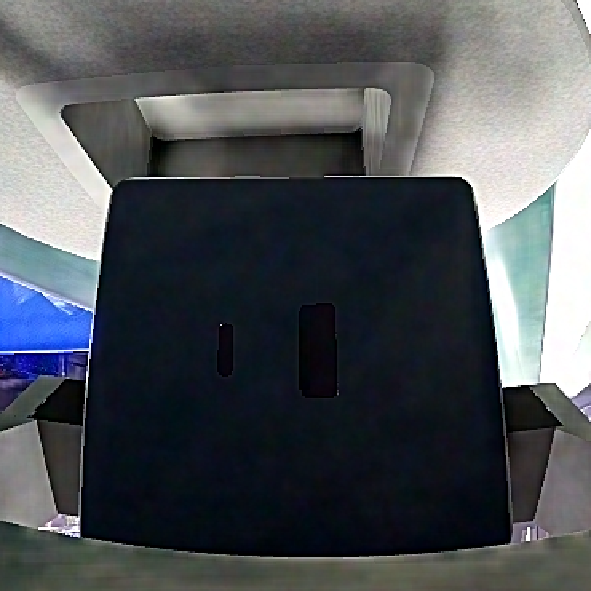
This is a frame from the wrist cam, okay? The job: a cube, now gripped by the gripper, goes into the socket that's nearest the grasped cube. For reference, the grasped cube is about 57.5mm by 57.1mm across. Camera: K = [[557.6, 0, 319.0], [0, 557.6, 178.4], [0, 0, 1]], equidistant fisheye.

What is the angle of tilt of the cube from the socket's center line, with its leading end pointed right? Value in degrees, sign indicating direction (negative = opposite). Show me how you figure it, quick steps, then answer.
Leading end at x=294, y=239
50 mm back along its center line: x=296, y=505
If it were straight, that would be at x=301, y=504
The difference has a component of 5.2 px left
At about 5.84 px/mm, that's 5.2 / 5.84 = 0.9 mm
Its tail end leans asin(0.9 / 50) = 1° that way, so its leading end points right
Final answer: 1
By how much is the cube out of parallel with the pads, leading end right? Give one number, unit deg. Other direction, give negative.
-1
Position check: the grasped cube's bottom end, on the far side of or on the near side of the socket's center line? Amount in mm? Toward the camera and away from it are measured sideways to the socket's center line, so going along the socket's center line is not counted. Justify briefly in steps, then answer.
Leading end at x=294, y=239, socket at x=238, y=177
Gap along the axis ≈ 16.1 mm
Pushed straight in, it lands at x=292, y=167
Its miss has a component of 10.7 px to the near side
Scale that way ≈ 2.26 px/mm
Offset = 10.7 / 2.26 = 4.7 mm
Final answer: near side, 4.7 mm
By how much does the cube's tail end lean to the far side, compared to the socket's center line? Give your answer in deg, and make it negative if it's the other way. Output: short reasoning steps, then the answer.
If it were straight, the cube would be seen about 69° from end-on
It's seen about 67° from end-on
Its tail end leans 69 - 67 = 2° to the near side, so its leading end points to the far side
Final answer: -2
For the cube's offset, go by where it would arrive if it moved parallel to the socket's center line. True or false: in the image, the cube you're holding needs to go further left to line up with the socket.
True
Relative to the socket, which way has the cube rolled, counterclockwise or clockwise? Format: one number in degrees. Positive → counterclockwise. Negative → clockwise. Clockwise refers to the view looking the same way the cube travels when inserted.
-2
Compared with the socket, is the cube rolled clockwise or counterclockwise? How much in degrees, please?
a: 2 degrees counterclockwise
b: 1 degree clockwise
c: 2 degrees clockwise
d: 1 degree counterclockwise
c
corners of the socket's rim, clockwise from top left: x=52, y=104, x=393, y=86, x=368, y=226, x=144, y=233
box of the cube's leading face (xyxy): [117, 167, 466, 283]
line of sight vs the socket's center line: 62 degrees
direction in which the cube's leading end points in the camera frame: [-0.02, -0.87, 0.49]
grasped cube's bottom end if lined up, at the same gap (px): x=236, y=247
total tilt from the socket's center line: 2 degrees
